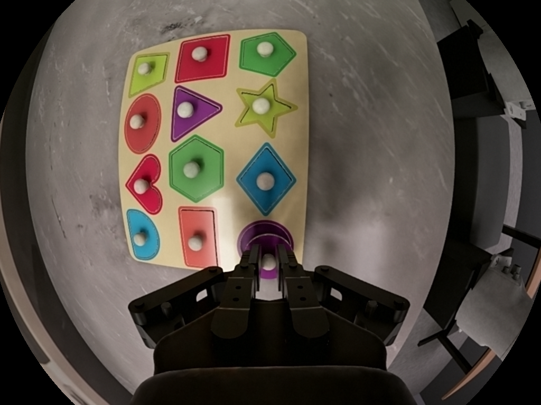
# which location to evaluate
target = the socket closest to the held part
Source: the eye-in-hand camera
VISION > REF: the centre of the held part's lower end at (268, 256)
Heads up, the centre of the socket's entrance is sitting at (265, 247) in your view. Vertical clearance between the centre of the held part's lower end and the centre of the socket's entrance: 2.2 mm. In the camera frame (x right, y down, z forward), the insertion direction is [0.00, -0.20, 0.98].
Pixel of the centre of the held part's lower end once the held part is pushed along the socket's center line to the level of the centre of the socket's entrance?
(268, 255)
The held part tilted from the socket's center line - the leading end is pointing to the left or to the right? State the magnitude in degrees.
Left, 0.3°
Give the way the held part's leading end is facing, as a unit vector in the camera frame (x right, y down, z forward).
[0.00, -0.16, 0.99]
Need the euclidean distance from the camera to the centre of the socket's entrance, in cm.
16.7 cm
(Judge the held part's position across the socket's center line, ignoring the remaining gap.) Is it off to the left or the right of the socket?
right
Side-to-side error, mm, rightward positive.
3.2 mm
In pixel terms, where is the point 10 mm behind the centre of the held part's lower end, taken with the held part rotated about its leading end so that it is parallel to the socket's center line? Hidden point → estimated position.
(268, 262)
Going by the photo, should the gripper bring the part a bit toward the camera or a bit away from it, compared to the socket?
A bit toward the camera, 7.9 mm.
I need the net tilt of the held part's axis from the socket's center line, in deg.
2.1°
